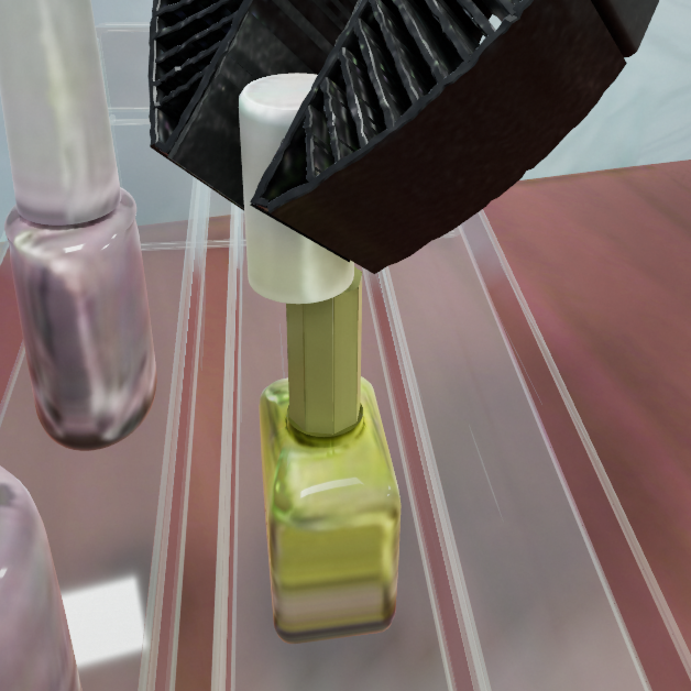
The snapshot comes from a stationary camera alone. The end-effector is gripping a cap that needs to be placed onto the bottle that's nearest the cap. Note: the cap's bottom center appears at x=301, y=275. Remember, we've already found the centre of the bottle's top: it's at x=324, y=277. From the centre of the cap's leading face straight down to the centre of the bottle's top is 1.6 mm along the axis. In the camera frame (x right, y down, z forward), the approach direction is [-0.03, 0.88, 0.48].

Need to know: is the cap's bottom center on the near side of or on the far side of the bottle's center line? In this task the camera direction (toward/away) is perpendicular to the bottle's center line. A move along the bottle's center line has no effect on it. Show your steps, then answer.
Bottom at x=301, y=275, bottle at x=324, y=277
Gap along the axis ≈ 1.6 mm
Pushed straight on, it lands at x=301, y=284
Its miss has a component of 6.6 px to the near side
Scale that way ≈ 3.37 px/mm
Offset = 6.6 / 3.37 = 2.0 mm
Final answer: near side
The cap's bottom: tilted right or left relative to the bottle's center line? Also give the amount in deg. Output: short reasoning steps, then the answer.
Bottom at x=301, y=275
30 mm back along its center line: x=295, y=90
If it were straight, that would be at x=297, y=90
The difference has a component of 2.0 px left
At about 7.23 px/mm, that's 2.0 / 7.23 = 0.3 mm
Its rear end leans asin(0.3 / 30) = 1° that way, so its bottom points right
Final answer: 1° right
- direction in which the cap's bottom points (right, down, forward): [-0.02, 0.88, 0.48]
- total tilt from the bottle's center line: 1°
